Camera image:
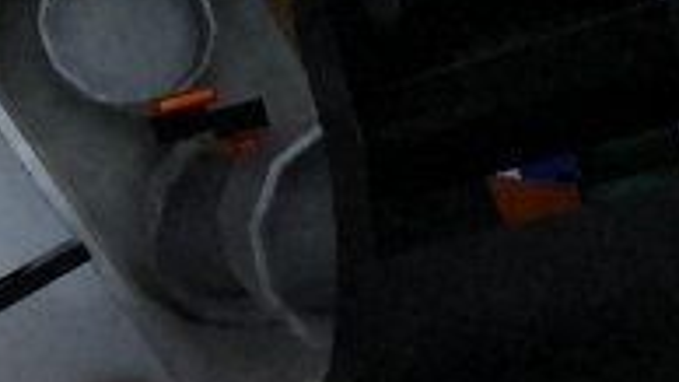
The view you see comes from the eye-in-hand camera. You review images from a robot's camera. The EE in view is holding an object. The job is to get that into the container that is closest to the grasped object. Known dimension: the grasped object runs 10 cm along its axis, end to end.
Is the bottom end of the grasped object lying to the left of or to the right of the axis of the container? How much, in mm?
Right, 1.4 mm
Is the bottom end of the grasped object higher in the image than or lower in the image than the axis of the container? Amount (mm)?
Higher, 10.9 mm
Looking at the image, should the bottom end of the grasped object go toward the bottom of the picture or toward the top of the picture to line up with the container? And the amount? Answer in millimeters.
Down, 10.9 mm
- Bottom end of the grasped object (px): (327, 219)
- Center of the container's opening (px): (255, 232)
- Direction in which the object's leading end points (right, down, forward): [-0.45, -0.09, 0.89]
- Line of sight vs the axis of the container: 12.6°
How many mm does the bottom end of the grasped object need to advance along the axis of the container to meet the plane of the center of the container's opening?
Can't tell exactly from nearly end-on: about 70 to 99 mm. A side view would help.
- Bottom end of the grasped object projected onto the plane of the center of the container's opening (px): (259, 195)
